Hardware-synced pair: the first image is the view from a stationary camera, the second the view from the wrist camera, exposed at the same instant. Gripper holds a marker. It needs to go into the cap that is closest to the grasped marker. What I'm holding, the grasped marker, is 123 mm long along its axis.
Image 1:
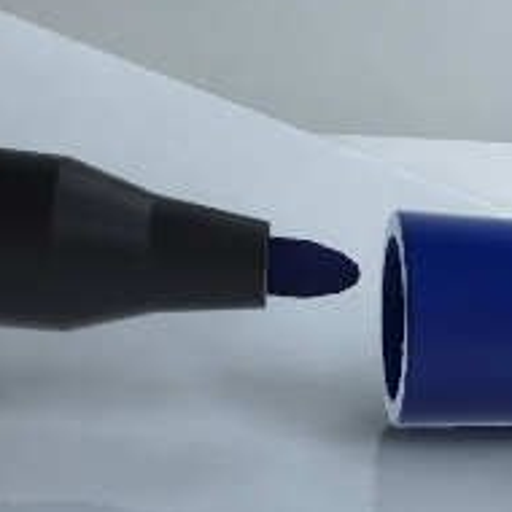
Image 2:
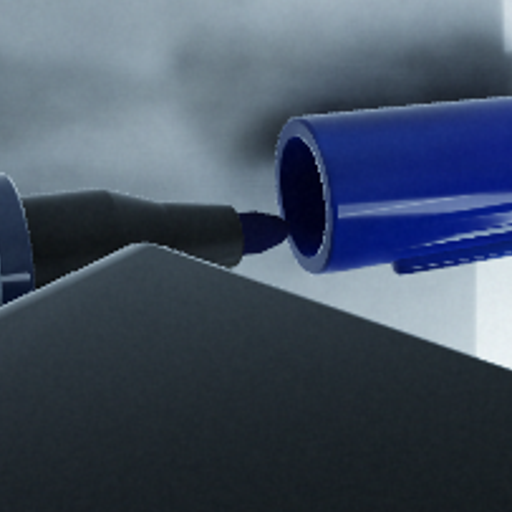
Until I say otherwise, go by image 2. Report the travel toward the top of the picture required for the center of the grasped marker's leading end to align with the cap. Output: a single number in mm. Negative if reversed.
3

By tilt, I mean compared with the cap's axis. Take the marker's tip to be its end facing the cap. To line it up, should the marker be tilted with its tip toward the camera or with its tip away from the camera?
Tilt it 5° with its tip toward the camera.

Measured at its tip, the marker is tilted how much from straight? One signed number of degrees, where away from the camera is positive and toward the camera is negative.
+5°

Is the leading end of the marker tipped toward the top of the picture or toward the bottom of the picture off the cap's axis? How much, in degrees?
down, 1°

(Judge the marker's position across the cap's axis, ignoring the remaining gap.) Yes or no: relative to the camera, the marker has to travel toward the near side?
No

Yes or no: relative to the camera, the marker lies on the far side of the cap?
No
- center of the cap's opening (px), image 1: (392, 319)
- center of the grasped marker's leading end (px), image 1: (361, 274)
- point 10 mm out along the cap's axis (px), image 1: (263, 314)
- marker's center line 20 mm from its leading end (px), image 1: (83, 247)
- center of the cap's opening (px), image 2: (302, 197)
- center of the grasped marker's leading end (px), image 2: (289, 228)
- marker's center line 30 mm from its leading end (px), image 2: (22, 260)
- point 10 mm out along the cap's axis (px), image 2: (217, 208)
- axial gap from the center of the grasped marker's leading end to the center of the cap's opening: 3 mm
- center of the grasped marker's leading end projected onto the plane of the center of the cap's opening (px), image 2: (312, 225)
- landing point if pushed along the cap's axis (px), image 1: (394, 276)

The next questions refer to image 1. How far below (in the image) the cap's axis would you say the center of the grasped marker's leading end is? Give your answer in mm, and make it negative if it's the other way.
-3
